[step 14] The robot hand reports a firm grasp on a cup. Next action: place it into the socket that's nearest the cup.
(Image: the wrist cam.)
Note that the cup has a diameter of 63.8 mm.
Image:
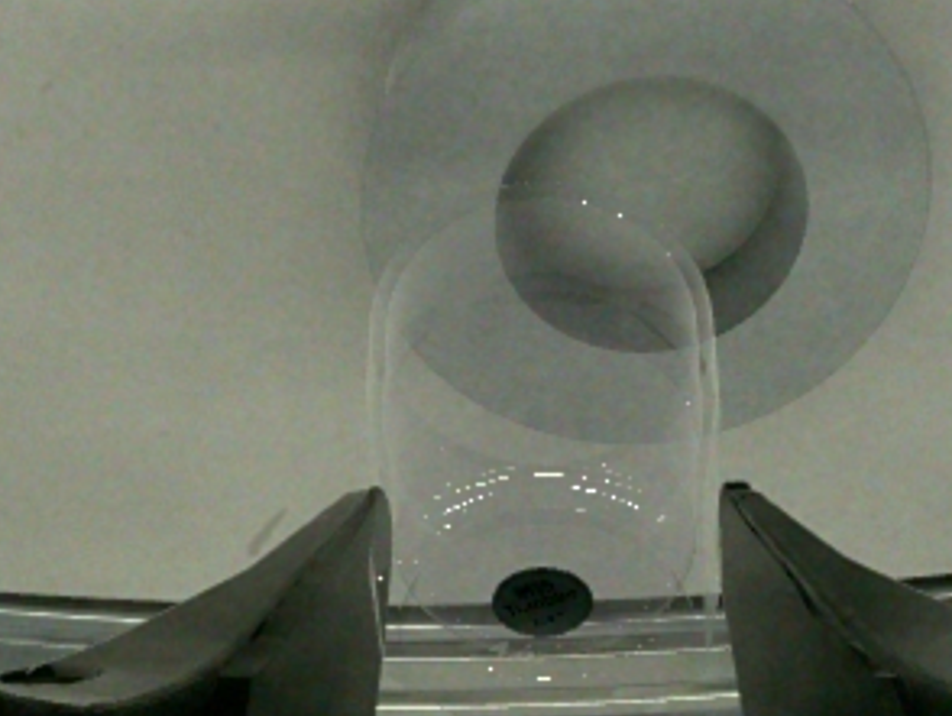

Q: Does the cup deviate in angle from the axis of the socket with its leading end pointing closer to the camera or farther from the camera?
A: Farther

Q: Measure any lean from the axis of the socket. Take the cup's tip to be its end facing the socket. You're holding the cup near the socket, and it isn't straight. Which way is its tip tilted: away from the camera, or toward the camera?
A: away

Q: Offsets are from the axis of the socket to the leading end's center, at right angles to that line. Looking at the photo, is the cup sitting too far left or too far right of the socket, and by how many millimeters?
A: Too far left, 24.5 mm

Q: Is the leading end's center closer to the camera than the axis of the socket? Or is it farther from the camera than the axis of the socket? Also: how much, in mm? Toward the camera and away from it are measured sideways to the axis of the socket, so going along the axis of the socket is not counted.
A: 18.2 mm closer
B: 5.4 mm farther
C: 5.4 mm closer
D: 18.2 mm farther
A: B

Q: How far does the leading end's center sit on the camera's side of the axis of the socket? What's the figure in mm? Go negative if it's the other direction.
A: -5.4
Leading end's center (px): [541, 341]
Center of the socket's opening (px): [653, 224]
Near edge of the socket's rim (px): [638, 77]
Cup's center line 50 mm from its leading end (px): [544, 521]
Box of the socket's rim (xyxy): [494, 76, 807, 352]
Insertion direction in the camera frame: [-0.03, -0.54, 0.84]
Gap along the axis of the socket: 28.1 mm
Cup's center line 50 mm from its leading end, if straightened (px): [549, 538]
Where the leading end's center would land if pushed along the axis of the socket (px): [538, 262]
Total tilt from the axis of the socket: 4°
